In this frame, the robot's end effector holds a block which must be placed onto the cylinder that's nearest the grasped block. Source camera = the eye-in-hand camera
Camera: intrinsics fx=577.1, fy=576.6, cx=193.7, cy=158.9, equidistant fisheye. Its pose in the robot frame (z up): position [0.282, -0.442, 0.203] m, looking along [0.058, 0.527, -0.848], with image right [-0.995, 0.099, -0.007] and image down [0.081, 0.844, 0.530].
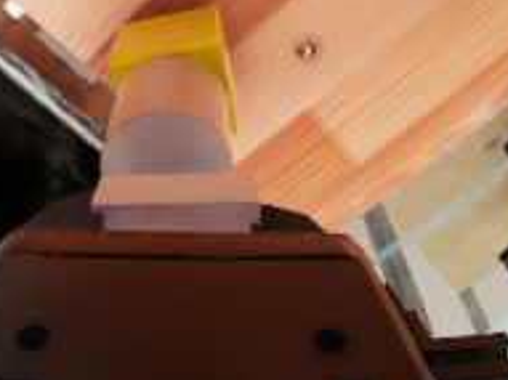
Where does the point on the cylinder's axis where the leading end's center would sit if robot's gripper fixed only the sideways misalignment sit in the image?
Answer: [162, 209]

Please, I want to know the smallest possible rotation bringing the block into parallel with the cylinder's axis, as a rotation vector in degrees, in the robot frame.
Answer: [-13, 2, 0]

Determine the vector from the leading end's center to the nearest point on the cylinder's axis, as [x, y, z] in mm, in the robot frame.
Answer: [2.2, -8.1, 0.0]

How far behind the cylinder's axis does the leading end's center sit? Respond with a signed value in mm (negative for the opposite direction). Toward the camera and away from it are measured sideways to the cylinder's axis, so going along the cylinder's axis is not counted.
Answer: 7.6

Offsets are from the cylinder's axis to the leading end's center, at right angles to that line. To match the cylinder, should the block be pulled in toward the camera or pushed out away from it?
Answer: Pulled in

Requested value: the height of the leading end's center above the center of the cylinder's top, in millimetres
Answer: 13.6 mm

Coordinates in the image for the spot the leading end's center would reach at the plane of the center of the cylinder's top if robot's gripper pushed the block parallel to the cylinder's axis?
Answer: [180, 200]

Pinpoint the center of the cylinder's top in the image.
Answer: [166, 171]

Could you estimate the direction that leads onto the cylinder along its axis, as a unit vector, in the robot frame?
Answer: [0.00, 0.00, -1.00]

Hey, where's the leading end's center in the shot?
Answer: [178, 240]

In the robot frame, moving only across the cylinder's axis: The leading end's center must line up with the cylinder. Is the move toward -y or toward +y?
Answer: -y

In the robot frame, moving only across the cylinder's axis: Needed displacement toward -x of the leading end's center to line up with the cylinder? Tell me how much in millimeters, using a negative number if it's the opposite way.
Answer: -2.2

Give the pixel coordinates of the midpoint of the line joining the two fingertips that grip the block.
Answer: [177, 244]

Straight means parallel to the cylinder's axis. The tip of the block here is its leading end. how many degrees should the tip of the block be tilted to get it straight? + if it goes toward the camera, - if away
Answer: +12.7°

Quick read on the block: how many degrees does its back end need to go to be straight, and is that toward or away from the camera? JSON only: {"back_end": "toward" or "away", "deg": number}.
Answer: {"back_end": "away", "deg": 12.7}
